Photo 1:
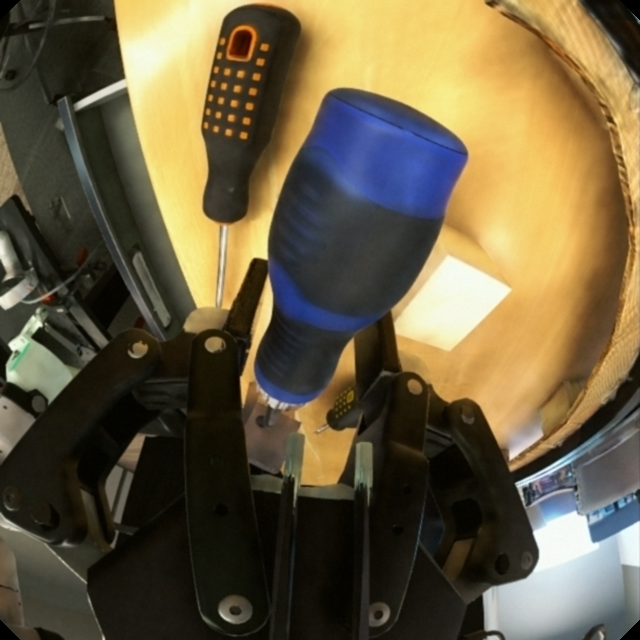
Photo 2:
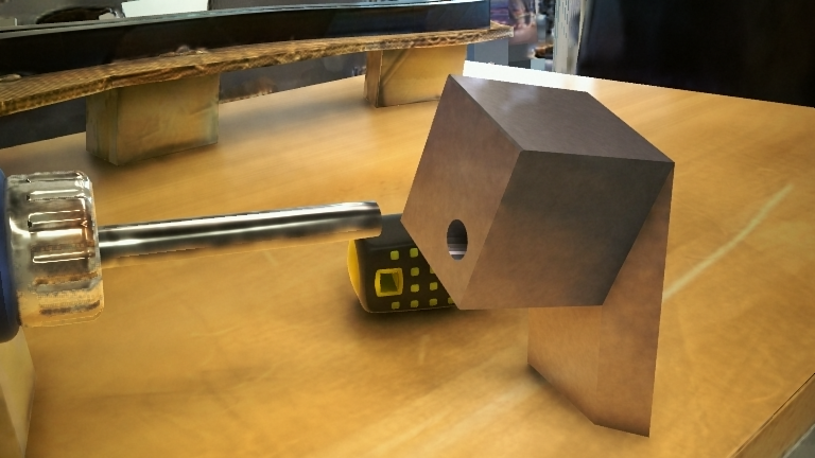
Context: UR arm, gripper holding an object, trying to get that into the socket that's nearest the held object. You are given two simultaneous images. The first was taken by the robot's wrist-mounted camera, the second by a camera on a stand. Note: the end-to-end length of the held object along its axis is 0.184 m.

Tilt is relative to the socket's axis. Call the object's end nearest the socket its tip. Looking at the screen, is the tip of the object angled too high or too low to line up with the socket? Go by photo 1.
Too low
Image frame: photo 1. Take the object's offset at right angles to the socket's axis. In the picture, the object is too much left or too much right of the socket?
Too much right
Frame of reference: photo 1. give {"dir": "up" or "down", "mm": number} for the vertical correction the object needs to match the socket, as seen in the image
{"dir": "up", "mm": 3.4}
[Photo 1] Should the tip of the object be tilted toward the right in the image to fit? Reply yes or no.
yes
